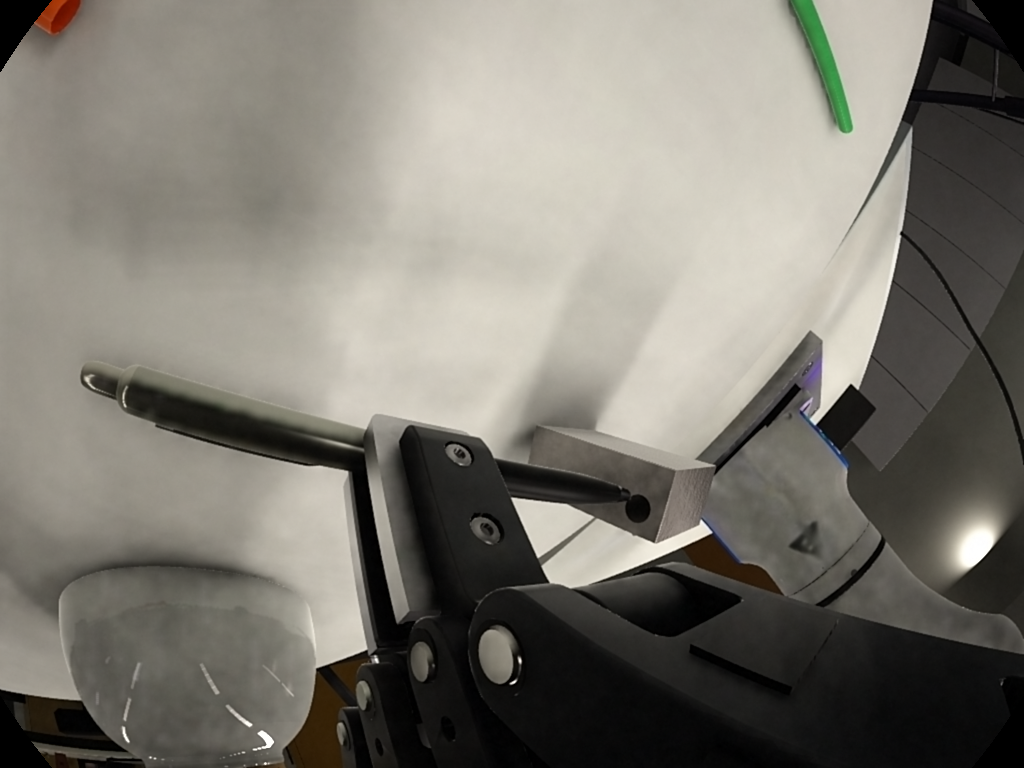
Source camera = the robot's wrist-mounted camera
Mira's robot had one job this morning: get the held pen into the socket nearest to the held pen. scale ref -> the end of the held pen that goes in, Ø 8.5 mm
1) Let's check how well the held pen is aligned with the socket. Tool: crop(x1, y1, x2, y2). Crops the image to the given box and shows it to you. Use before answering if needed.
crop(540, 400, 700, 560)
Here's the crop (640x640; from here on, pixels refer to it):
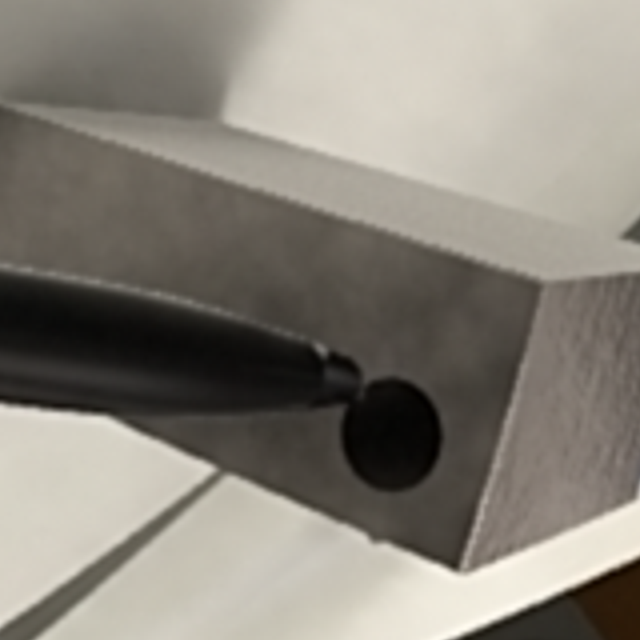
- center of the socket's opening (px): [390, 435]
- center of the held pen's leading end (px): [346, 381]
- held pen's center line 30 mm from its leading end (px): [51, 342]
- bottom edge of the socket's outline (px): [400, 492]
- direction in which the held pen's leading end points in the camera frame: [0.80, 0.26, 0.54]
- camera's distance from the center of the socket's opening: 13.8 cm
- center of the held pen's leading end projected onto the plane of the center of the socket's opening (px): [416, 369]
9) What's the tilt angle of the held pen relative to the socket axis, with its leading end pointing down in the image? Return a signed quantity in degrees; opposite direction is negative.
10
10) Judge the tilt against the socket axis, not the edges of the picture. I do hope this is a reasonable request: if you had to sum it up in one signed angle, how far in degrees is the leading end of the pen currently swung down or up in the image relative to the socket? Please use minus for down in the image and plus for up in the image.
-10°
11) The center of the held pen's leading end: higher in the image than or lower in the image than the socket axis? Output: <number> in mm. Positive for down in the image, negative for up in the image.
-4.9
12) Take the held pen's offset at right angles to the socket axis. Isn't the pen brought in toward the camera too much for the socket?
Yes
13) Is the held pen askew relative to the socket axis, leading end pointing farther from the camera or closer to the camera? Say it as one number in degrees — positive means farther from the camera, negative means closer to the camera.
-6
